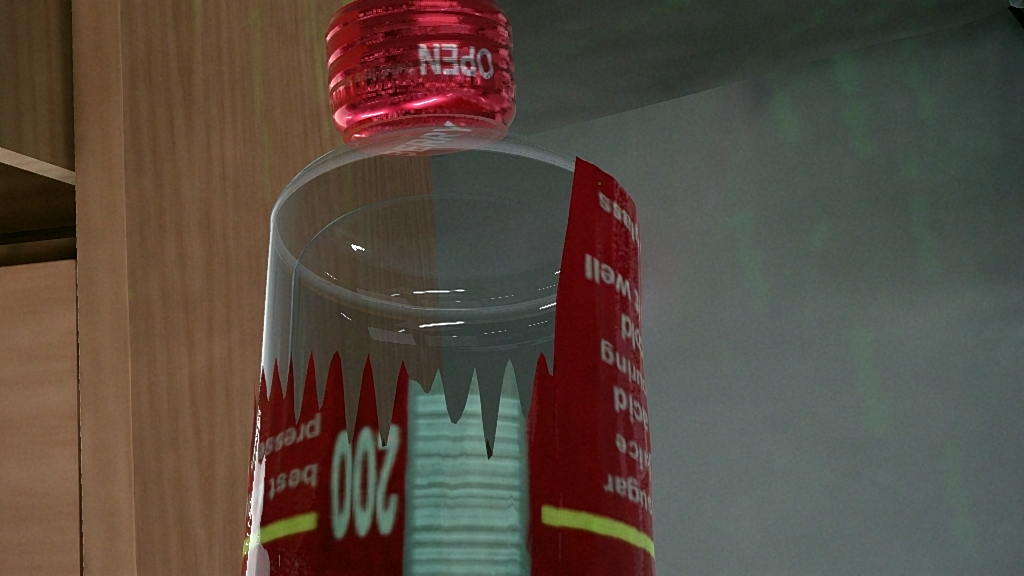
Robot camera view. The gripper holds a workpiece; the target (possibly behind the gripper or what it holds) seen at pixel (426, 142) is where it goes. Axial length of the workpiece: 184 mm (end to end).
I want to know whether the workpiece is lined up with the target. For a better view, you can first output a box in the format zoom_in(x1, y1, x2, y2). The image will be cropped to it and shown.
zoom_in(230, 36, 770, 576)
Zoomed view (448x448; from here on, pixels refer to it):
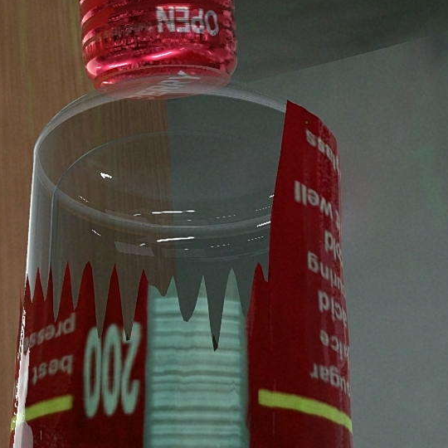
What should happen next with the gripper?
Swing the workpiece's tail end 4.3° to the right and 19.6° further from the camera, pivoting on its leading end. Move the workpiece 4 mm to the left. Then push it straight on.
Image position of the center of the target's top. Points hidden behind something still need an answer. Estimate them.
[162, 88]
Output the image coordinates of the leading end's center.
[187, 147]
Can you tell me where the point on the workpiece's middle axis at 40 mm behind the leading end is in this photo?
[183, 362]
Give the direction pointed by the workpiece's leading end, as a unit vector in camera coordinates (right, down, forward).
[-0.01, -0.90, 0.44]
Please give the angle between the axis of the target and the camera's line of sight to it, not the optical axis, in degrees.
75.9°
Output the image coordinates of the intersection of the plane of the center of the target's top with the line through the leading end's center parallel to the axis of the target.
[183, 86]
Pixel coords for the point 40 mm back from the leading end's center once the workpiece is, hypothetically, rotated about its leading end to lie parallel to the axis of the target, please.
[201, 371]
